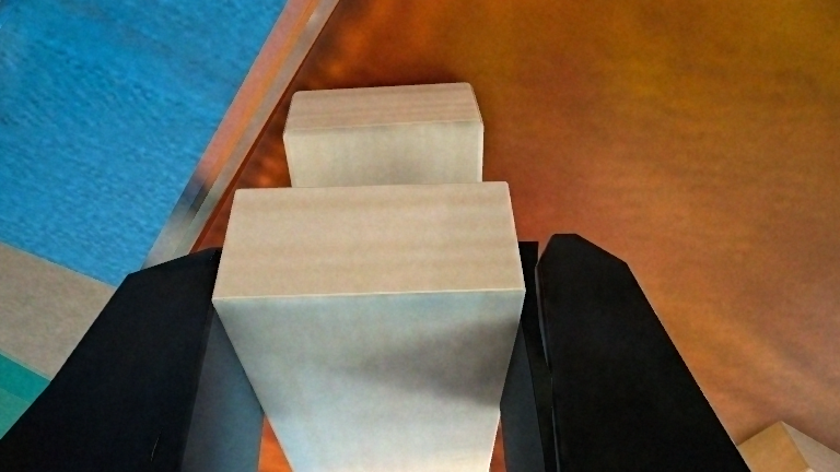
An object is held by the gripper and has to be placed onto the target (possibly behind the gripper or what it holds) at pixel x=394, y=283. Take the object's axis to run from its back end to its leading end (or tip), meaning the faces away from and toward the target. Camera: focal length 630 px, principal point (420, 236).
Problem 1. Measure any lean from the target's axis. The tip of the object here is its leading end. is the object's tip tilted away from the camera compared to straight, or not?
no

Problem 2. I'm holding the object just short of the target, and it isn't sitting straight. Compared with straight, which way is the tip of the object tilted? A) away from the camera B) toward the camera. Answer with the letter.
B

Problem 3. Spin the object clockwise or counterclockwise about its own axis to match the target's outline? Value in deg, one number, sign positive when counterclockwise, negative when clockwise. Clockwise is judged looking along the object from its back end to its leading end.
+0.7

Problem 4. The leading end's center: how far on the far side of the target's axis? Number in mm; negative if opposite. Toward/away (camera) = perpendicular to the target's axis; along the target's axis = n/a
-7.6

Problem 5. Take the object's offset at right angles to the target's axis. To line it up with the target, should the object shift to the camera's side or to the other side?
the other side

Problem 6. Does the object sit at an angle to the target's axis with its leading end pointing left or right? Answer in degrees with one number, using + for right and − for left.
+1.4

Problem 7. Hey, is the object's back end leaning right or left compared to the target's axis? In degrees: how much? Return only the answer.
Left, 1.4 degrees

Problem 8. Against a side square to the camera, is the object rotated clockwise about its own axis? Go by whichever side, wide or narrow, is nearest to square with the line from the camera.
No
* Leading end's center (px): (386, 331)
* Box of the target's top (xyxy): [278, 119, 486, 401]
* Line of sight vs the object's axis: 58.9 degrees
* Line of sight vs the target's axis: 41.3 degrees
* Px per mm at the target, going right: 5.7
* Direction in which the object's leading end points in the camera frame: [-0.03, -0.77, 0.64]
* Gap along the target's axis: 19.1 mm
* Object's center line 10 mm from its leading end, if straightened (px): (387, 386)
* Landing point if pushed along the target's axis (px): (384, 249)
